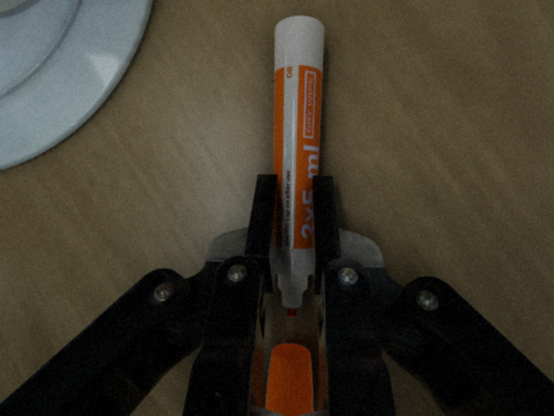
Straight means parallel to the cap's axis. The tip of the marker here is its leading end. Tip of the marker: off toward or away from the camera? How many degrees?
Away, 2.3°
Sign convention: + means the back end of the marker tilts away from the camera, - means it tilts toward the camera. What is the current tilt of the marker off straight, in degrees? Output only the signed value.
-2.3
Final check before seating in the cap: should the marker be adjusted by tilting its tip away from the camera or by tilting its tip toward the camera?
It should be adjusted by tilting its tip 2.3° toward the camera.
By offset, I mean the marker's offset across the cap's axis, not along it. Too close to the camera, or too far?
Too far.
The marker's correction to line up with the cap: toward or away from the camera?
Toward
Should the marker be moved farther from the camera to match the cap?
No
